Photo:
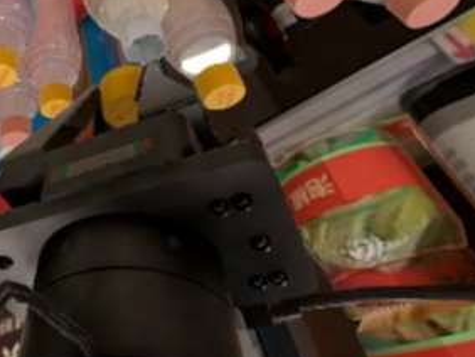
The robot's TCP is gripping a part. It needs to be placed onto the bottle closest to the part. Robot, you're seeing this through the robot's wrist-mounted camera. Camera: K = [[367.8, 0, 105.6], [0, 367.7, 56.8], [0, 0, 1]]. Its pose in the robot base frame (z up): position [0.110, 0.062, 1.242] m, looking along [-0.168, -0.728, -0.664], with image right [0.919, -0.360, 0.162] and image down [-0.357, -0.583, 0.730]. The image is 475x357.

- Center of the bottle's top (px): [145, 50]
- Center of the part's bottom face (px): [128, 85]
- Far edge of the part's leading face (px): [134, 102]
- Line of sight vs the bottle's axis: 49°
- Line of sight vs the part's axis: 50°
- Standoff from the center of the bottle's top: 20.0 mm
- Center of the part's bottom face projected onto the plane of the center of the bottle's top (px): [121, 58]
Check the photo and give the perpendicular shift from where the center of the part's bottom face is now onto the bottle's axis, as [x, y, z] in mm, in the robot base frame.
[14.4, -0.9, 0.0]
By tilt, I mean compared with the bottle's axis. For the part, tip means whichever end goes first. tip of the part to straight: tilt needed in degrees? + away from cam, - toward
-4°
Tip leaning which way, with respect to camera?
Away from the camera.
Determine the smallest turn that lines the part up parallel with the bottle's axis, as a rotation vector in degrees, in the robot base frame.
[5, 4, 0]
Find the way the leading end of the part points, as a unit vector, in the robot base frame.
[0.08, -0.08, -0.99]
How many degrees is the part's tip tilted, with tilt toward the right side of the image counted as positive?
5°
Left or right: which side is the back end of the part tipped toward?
Left
